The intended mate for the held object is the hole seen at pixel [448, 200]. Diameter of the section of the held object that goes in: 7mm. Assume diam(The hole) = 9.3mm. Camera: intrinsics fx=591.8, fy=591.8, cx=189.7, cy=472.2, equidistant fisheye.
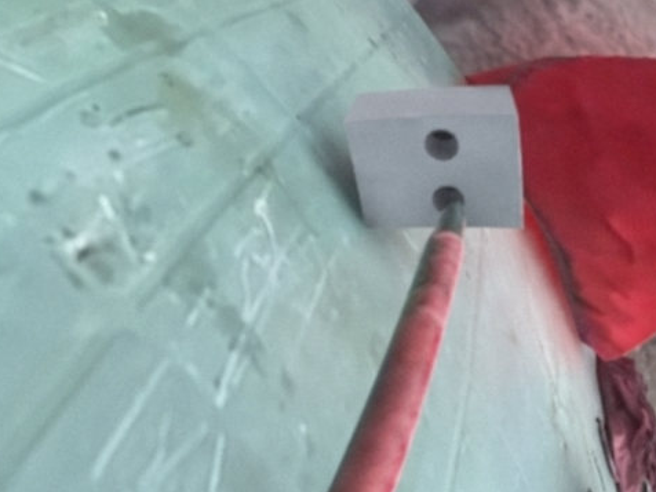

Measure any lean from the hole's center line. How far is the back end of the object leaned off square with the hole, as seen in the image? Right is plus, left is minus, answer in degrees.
-6°

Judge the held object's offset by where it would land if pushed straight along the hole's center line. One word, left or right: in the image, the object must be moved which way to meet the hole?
left

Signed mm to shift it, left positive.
2.3 mm

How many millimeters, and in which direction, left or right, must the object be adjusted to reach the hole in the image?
2.3 mm, left

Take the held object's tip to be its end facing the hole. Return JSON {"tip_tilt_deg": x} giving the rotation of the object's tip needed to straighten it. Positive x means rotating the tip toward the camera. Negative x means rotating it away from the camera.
{"tip_tilt_deg": 2}

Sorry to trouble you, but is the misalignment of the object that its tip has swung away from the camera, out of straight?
Yes

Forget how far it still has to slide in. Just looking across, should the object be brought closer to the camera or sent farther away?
farther away

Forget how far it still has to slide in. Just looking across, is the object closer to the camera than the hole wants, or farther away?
closer

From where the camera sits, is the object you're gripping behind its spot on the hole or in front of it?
In front
